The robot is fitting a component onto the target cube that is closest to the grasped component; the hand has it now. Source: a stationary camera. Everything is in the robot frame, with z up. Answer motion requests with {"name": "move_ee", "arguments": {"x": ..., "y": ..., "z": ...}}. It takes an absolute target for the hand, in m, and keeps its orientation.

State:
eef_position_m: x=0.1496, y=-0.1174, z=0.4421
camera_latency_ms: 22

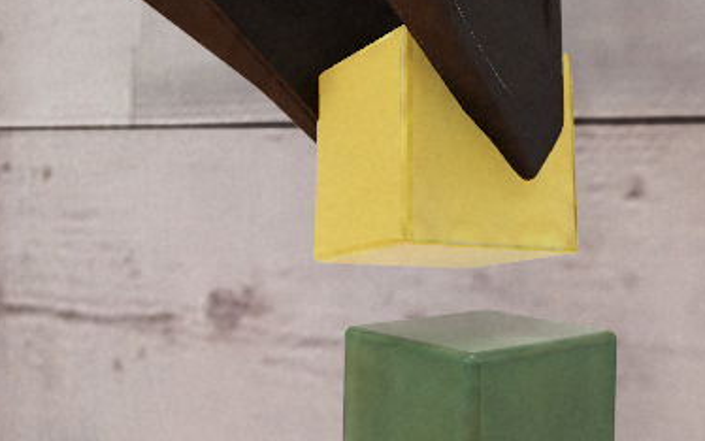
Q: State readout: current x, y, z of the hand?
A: x=0.1496, y=-0.1174, z=0.4421
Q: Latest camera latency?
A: 22 ms
